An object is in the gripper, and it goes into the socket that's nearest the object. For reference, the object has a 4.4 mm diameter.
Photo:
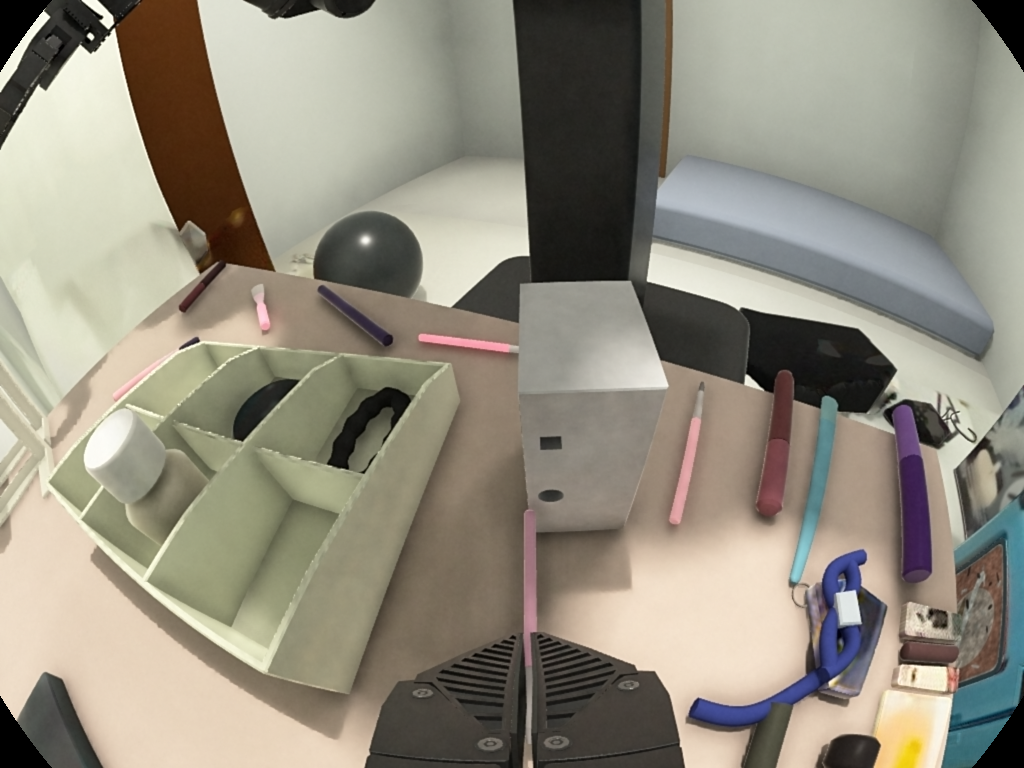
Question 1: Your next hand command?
Move the object 8.4 mm right and 8.1 mm closer to the camera. Then push it straight in.
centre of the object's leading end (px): (529, 511)
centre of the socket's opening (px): (550, 495)
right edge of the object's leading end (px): (535, 511)
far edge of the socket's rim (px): (550, 502)
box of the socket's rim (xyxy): [538, 489, 563, 502]
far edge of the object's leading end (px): (530, 513)
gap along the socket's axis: 2.4 mm
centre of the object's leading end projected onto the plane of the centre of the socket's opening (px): (529, 506)
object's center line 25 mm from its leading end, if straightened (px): (529, 569)
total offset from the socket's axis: 11.7 mm
